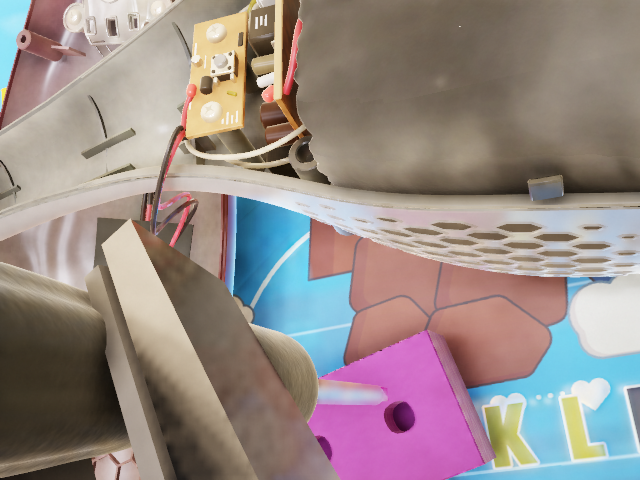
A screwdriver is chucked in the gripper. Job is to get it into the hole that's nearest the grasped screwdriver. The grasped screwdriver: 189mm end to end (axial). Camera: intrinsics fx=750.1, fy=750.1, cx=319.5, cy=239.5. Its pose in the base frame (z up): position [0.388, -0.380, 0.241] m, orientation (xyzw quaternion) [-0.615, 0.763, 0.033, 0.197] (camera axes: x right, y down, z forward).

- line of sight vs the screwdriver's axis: 15 degrees
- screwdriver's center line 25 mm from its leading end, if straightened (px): (356, 395)

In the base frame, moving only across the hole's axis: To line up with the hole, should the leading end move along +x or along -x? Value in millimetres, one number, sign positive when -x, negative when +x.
+5.3
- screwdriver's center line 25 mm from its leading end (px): (357, 393)

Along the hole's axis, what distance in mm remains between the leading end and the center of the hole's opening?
Hard to tell from nearly end-on: probably 23 to 46 mm. A look from the side would settle it.
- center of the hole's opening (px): (399, 417)

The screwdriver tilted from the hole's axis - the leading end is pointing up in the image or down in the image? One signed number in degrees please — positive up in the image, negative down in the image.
-1
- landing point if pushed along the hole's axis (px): (409, 395)

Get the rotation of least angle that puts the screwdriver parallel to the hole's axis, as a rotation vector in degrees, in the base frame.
[0, -1, 0]
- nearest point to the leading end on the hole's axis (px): (374, 419)

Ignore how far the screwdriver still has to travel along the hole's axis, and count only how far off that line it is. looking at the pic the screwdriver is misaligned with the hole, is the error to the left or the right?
to the right

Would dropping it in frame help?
Yes

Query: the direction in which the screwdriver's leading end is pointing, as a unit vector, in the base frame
[-0.01, 0.01, -1.00]
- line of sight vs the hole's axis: 14 degrees

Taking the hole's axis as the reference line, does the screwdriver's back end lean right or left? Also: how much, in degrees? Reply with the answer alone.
0 degrees
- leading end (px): (385, 395)
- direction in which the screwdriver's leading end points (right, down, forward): [0.34, 0.21, 0.92]

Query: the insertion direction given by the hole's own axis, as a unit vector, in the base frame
[0.00, 0.00, -1.00]
